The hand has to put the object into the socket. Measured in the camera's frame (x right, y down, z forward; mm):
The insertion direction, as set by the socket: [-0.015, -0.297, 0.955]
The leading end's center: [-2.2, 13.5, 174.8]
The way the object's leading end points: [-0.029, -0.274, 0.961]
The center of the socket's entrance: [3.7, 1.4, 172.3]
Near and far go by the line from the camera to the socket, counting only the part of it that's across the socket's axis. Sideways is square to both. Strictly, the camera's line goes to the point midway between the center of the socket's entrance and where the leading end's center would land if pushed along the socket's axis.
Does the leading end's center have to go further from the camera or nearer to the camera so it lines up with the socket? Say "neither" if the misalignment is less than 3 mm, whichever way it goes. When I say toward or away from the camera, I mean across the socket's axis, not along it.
Nearer
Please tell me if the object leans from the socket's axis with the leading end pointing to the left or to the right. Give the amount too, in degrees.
Left, 0.9°
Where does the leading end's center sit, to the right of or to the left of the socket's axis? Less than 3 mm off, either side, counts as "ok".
Left
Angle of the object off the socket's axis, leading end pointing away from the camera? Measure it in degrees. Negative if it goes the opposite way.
1.3
